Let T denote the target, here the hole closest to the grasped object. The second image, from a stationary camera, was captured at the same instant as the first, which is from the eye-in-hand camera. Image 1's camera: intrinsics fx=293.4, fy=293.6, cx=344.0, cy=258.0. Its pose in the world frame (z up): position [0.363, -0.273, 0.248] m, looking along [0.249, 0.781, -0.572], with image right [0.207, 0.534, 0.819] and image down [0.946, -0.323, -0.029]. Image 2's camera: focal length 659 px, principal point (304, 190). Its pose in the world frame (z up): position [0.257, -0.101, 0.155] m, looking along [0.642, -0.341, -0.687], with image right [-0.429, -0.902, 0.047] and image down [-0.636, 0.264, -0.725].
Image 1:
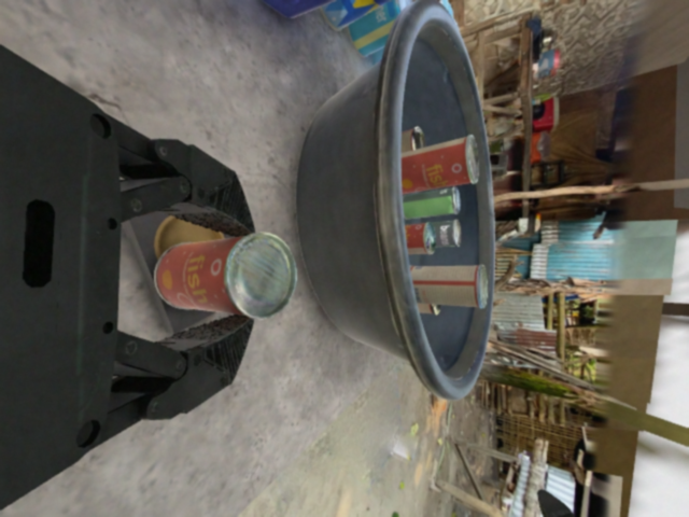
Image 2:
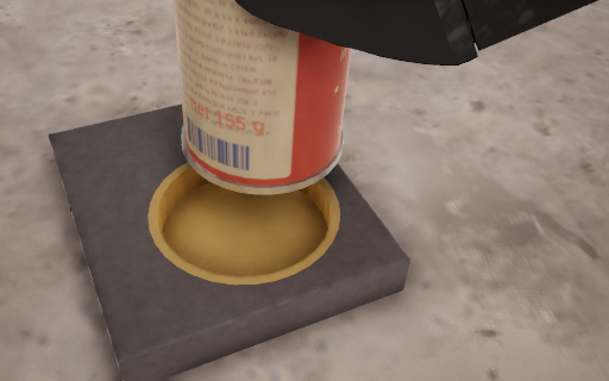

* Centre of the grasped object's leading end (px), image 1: (190, 275)
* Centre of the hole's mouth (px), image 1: (193, 246)
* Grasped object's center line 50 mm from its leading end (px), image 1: (228, 275)
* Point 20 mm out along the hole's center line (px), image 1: (207, 244)
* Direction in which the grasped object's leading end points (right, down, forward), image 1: [-0.81, 0.04, 0.58]
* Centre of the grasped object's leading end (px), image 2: (262, 139)
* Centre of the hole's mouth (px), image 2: (245, 209)
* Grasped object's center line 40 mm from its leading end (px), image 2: (265, 27)
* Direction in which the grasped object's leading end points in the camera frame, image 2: [-0.06, 0.72, 0.69]
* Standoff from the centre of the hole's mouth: 8 mm
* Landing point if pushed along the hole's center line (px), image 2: (262, 158)
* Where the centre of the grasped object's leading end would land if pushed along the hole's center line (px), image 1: (185, 275)
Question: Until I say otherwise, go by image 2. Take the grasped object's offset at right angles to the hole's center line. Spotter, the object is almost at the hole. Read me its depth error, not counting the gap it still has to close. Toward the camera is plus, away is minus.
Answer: -23 mm
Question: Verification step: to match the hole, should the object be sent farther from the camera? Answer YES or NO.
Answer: NO
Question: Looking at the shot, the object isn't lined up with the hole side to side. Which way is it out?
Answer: Right
